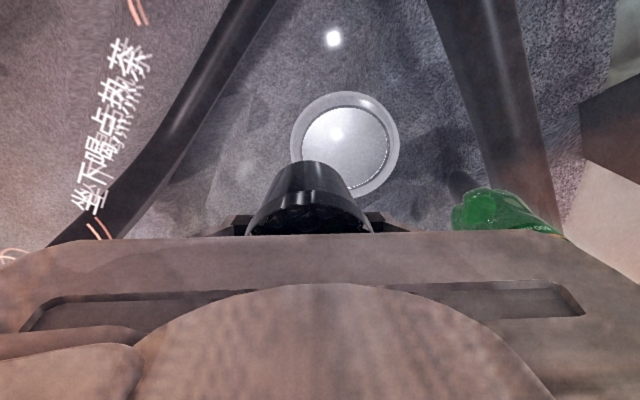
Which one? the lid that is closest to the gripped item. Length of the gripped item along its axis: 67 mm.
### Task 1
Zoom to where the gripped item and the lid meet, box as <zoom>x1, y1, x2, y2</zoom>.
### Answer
<zoom>200, 10, 500, 310</zoom>
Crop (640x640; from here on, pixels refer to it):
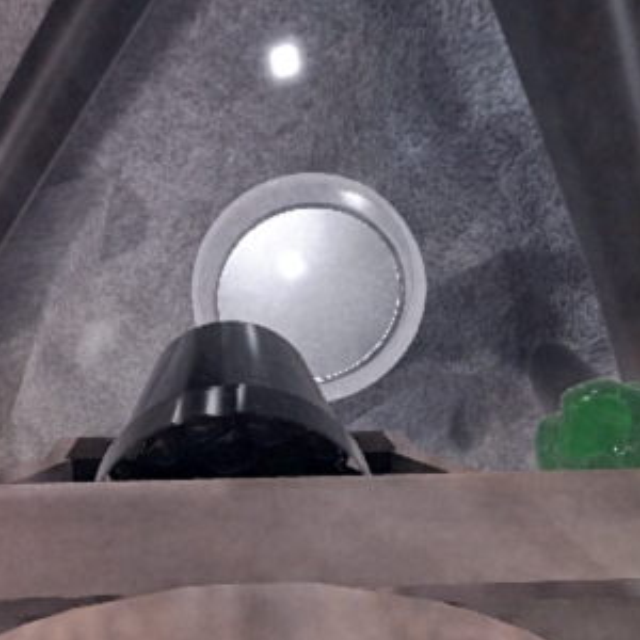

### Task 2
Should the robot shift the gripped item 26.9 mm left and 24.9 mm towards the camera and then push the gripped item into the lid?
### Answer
No. That move goes the wrong way. Move the gripped item 26.9 mm right and 24.9 mm towards the camera. Then guide it straight in.

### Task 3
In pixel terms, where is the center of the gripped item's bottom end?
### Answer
[230, 395]

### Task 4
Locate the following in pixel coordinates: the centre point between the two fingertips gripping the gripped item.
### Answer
[232, 457]

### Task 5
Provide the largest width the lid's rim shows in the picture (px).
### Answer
205 px

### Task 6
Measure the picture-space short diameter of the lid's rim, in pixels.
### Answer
189 px

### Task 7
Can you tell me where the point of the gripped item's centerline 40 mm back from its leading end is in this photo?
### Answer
[233, 469]

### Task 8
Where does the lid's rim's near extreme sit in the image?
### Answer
[301, 201]

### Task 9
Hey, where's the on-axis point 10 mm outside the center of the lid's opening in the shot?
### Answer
[313, 318]

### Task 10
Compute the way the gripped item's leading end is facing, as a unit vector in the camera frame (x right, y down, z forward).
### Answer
[-0.05, -0.49, 0.87]

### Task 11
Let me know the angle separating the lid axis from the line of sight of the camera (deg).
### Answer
23 degrees

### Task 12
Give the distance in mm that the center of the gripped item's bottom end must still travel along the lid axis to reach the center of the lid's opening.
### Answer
4.1 mm

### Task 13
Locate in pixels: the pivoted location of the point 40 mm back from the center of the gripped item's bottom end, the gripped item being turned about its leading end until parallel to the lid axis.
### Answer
[230, 471]

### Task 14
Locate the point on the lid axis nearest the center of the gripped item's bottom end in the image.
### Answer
[311, 310]

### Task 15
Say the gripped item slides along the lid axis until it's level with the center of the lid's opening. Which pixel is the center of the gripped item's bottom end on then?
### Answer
[230, 388]
